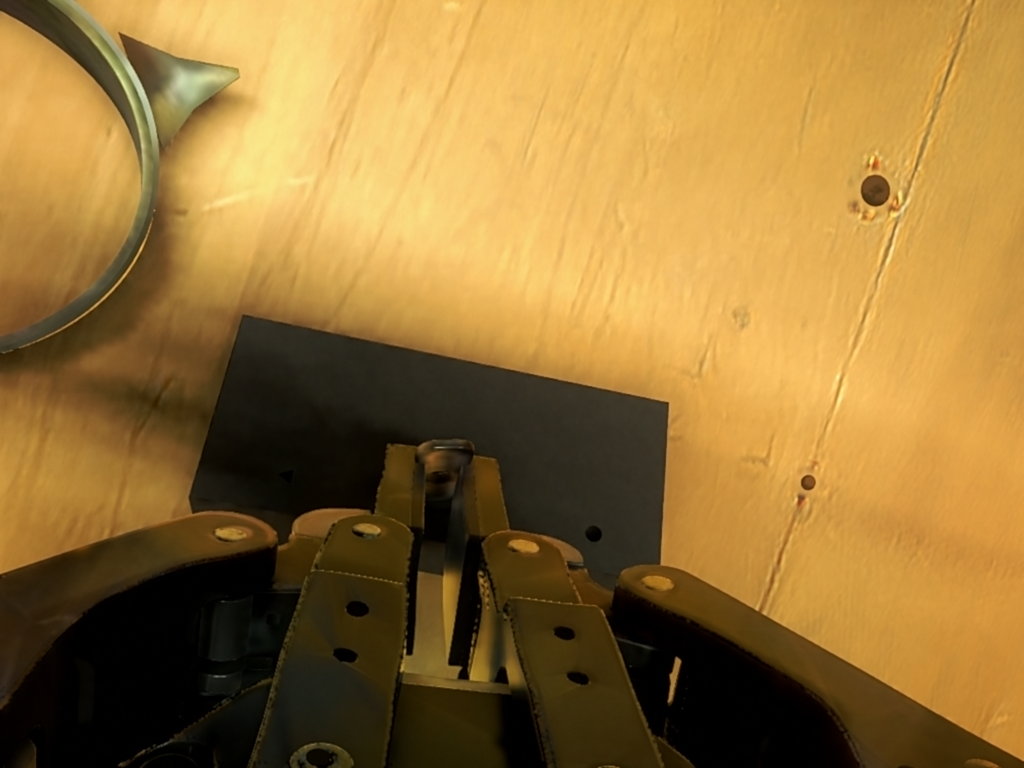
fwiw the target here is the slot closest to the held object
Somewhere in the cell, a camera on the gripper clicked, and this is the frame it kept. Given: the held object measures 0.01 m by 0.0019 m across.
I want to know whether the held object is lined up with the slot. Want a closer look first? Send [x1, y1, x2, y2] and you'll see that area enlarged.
[350, 370, 520, 540]
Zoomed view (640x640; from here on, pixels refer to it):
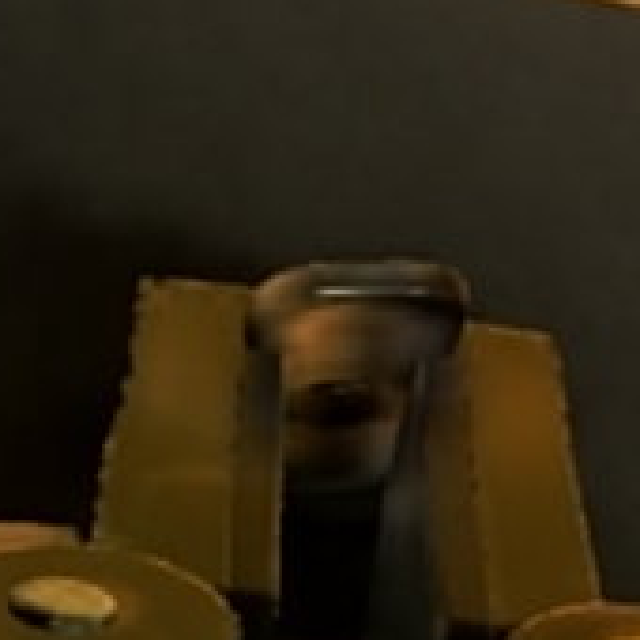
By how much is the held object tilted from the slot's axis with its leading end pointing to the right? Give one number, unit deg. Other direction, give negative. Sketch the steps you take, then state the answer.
Leading end at (305, 479)
20 mm back along its center line: (355, 327)
If it were straight, that would be at (359, 328)
The difference has a component of 3.7 px to the left
At about 21.65 px/mm, that's 3.7 / 21.65 = 0.2 mm
Its back end leans asin(0.2 / 20) = 1° that way, so its leading end points to the right
Answer: 1
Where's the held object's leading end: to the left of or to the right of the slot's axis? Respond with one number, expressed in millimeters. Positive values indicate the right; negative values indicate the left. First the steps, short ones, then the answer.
Leading end at (305, 479), slot at (351, 509)
Gap along the axis ≈ 2.1 mm
Pushed straight in, it lands at (300, 493)
Its miss has a component of 53.5 px to the left
Scale that way ≈ 19.48 px/mm
Offset = 53.5 / 19.48 = 2.7 mm
Answer: -2.7
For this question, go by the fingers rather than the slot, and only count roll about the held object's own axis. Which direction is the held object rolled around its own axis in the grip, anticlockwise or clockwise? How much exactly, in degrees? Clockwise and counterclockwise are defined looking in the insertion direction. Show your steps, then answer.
Across its leading end, its midline runs from (221, 482) to (387, 476)
Square in the fingers, that would run from (222, 468) to (387, 490)
So it's rolled about 10° anticlockwise
Answer: anticlockwise, 10°
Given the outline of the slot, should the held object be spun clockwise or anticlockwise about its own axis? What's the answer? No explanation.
clockwise
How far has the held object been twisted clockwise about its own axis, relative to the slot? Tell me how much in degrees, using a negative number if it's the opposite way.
-13
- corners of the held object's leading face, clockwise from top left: (220, 464), (386, 458), (389, 493), (222, 499)
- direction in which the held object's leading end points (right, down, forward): [-0.19, 0.45, 0.87]
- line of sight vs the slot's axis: 21°
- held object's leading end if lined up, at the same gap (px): (356, 495)
